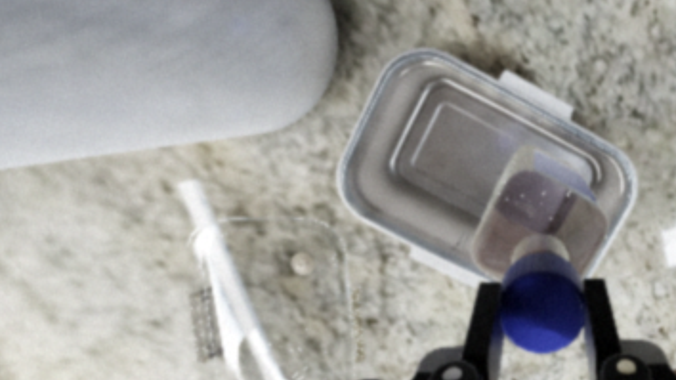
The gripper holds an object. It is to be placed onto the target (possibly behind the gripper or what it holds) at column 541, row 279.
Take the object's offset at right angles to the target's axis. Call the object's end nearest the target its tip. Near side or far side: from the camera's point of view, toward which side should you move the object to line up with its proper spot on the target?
Far side
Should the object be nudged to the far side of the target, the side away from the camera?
Yes
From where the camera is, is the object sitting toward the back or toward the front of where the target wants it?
front
